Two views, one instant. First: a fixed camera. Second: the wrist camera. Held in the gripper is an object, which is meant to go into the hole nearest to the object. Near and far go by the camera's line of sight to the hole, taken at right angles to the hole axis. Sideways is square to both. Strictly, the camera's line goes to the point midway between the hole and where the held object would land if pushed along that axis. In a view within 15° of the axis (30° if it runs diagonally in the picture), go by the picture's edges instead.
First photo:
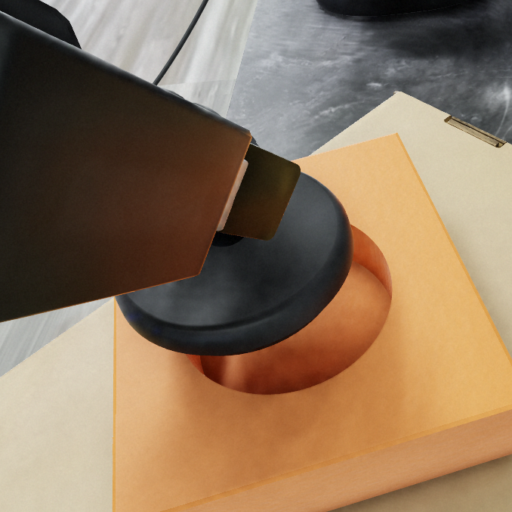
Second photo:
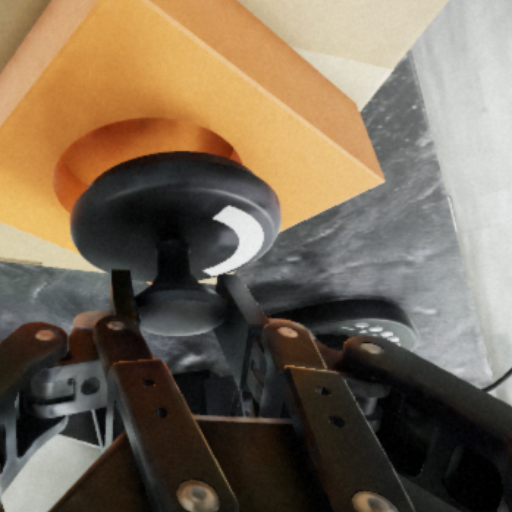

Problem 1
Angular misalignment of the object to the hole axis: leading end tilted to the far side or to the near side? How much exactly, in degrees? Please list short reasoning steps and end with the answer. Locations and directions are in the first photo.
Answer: If it were straight, the object would be seen about 42° from end-on
It's seen about 45° from end-on
Its rear end leans 45 - 42 = 3° to the far side, so its leading end points to the near side
So: 3° to the near side

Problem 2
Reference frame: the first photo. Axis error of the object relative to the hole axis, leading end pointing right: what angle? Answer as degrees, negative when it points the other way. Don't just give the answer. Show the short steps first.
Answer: Leading end at (241, 269)
10 mm back along its center line: (233, 248)
If it were straight, that would be at (232, 249)
The difference has a component of 1.4 px right
At about 3.23 px/mm, that's 1.4 / 3.23 = 0.4 mm
Its rear end leans asin(0.4 / 10) = 2° that way, so its leading end points left
So: -2

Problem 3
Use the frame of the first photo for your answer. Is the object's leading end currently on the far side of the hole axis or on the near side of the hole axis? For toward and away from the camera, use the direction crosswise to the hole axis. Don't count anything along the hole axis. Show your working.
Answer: The first photo: leading end at (241, 269), hole at (282, 293)
The second photo: leading end at (170, 208), hole at (145, 187)
Let g be the gap along the axis, d the offset away from the first photo's camera, and s the offset to the right in the first photo
s ≈ -9.4 mm
In the first photo it looks 12.3 mm out along the axis: 0.62 g + 0.79 d + 0.03 s = 12.3
In the second photo it looks 9.0 mm across the axis (right is positive): 0.84 d - 0.54 s = 9.0
Solving: g = 14.3 mm, d = 4.7 mm
So: Far side

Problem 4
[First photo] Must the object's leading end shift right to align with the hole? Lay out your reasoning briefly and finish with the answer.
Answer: Leading end at (241, 269), hole at (282, 293)
Gap along the axis ≈ 14.6 mm
Pushed straight in, it lands at (253, 294)
Its miss has a component of 27.1 px left
Scale that way ≈ 2.88 px/mm
Offset = 27.1 / 2.88 = 9.4 mm
So: Yes
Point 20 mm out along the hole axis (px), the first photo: (268, 257)
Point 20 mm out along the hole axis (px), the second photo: (146, 228)
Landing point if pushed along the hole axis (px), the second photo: (168, 178)

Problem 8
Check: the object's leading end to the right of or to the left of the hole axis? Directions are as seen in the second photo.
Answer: Right

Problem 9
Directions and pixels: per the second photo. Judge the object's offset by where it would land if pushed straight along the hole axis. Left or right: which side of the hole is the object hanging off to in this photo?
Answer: right

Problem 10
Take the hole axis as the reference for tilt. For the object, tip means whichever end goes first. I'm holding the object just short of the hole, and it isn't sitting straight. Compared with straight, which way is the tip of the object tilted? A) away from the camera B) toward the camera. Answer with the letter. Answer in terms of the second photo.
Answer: B

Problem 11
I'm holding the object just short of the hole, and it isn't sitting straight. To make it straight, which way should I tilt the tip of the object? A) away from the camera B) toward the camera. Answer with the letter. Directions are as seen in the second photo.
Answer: A
